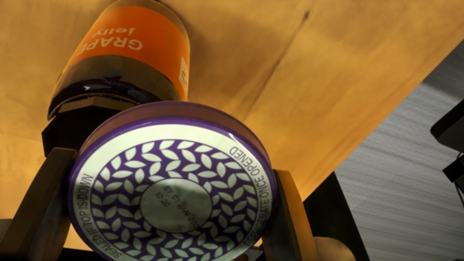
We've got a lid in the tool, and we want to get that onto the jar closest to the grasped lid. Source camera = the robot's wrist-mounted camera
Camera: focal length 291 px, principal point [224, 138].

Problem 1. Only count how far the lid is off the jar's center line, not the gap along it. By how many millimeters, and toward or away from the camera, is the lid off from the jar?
33.1 mm toward the camera.
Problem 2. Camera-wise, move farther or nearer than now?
Farther
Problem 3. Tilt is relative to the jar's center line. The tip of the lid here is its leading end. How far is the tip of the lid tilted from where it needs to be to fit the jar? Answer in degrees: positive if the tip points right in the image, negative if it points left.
+2°
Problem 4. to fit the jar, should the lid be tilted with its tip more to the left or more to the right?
left
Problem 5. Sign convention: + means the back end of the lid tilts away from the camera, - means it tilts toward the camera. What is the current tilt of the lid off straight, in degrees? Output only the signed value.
-13
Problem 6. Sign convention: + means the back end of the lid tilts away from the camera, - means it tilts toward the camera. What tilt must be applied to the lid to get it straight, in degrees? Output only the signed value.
+13
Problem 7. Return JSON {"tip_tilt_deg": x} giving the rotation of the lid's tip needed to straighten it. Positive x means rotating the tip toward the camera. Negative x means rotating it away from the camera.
{"tip_tilt_deg": 13}
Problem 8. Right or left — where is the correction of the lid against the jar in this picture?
Left
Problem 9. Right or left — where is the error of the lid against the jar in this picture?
Right
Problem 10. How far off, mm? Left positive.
-29.2 mm
